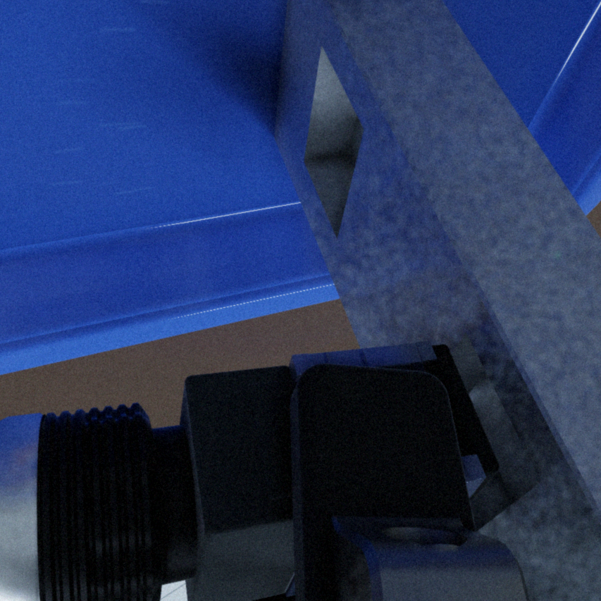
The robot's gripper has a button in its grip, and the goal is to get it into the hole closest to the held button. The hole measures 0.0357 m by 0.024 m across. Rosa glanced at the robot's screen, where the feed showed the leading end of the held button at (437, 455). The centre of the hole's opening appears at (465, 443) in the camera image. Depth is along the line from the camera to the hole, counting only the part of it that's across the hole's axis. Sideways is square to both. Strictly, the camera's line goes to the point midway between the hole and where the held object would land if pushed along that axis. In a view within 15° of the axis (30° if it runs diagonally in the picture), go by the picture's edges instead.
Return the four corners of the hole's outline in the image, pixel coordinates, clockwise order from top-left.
(465, 331), (541, 481), (465, 539), (413, 416)
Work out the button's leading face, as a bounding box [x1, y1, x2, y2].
[389, 341, 503, 560]
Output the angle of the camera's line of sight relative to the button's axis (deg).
64.4 deg
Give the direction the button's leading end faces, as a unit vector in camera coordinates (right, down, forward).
[0.93, -0.04, 0.36]
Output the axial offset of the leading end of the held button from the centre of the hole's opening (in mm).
4.6 mm
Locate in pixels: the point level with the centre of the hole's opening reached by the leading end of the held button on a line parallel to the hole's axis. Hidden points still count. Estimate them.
(461, 447)
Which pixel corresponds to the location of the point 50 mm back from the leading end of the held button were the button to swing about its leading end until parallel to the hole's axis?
(130, 563)
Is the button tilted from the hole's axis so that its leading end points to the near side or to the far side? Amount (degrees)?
Far side, 5.1 deg
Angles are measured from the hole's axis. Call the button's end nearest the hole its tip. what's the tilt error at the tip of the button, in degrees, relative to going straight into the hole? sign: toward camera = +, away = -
-5.1°
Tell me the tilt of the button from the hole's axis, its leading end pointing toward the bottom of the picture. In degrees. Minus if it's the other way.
+8.3
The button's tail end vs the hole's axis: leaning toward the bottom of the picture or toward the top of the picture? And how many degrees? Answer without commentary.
Up, 8.3 deg
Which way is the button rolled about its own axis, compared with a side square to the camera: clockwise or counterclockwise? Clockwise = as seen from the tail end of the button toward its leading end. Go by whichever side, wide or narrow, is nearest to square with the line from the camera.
Counterclockwise
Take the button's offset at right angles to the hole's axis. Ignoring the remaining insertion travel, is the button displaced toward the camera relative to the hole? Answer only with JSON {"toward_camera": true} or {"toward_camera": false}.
{"toward_camera": false}
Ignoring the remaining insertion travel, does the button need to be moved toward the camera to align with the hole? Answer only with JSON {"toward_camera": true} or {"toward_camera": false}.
{"toward_camera": true}
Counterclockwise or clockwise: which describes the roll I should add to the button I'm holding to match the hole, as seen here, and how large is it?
Clockwise, 7.6°.
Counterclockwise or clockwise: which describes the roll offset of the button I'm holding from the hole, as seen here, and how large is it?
Counterclockwise, 7.6°.
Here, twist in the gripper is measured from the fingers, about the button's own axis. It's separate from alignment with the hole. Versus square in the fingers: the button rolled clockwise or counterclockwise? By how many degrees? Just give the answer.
Counterclockwise, 1.4 deg
